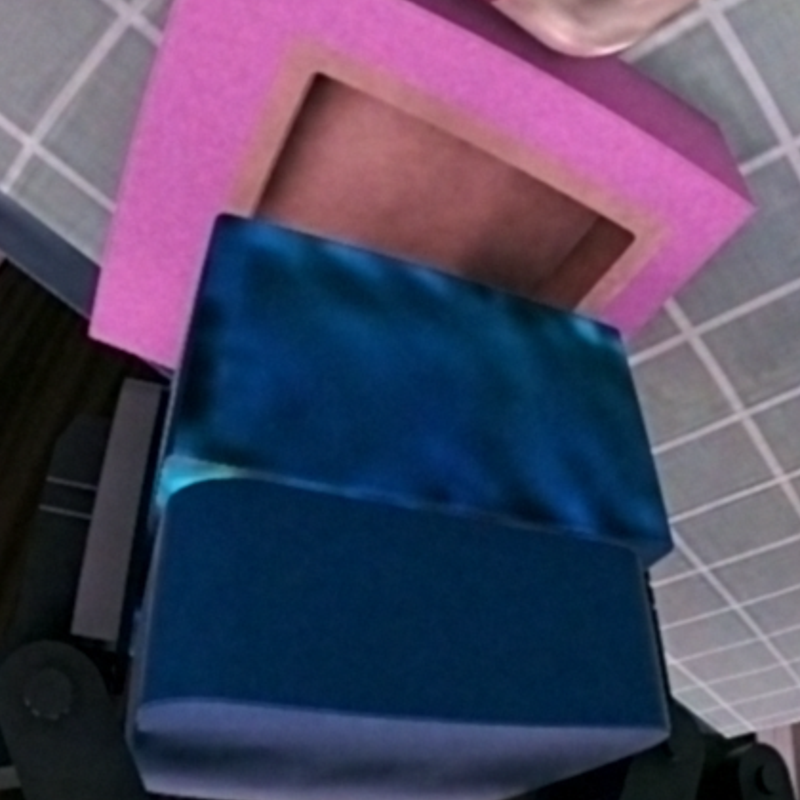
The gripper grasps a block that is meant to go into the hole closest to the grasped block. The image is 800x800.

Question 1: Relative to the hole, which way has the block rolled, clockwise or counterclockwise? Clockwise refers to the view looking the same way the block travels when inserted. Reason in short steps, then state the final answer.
Across its leading end, its midline runs from (177, 360) to (525, 438)
Matched to the hole, that would run from (179, 353) to (519, 444)
So it's rolled about 3° counterclockwise
So: Counterclockwise
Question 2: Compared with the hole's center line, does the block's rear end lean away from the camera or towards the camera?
Away
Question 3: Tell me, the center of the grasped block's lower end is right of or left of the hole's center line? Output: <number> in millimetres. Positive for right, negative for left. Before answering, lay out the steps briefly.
Leading end at (362, 401), hole at (403, 277)
Gap along the axis ≈ 34.1 mm
Pushed straight in, it lands at (389, 277)
Its miss has a component of 14.5 px left
Scale that way ≈ 5.03 px/mm
Offset = 14.5 / 5.03 = 2.9 mm
So: -2.9
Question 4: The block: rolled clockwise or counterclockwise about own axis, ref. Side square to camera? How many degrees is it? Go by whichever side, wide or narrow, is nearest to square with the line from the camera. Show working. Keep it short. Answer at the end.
Across its leading end, its midline runs from (177, 360) to (525, 438)
Square to the camera, that would run from (178, 401) to (545, 403)
So it's rolled about 19° clockwise
So: 19° clockwise
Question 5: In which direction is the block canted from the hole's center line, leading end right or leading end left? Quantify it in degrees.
9° left
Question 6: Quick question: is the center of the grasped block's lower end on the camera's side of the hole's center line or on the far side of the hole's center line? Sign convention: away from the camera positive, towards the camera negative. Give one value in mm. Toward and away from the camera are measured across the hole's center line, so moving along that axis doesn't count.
+0.7
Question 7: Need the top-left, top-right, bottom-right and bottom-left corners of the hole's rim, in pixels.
(312, 68), (639, 236), (467, 428), (207, 321)
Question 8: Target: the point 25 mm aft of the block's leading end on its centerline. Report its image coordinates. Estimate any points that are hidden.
(361, 532)
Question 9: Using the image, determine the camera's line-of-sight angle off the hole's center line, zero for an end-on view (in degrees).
38
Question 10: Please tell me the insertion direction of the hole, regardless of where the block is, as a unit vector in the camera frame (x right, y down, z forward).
[0.10, -0.78, 0.62]
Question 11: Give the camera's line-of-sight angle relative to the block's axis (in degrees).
51
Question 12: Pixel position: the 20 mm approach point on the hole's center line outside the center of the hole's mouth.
(390, 345)
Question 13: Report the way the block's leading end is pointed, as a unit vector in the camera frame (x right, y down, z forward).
[-0.04, -0.83, 0.56]
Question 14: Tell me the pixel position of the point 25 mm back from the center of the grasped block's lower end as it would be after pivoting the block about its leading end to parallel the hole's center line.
(336, 525)
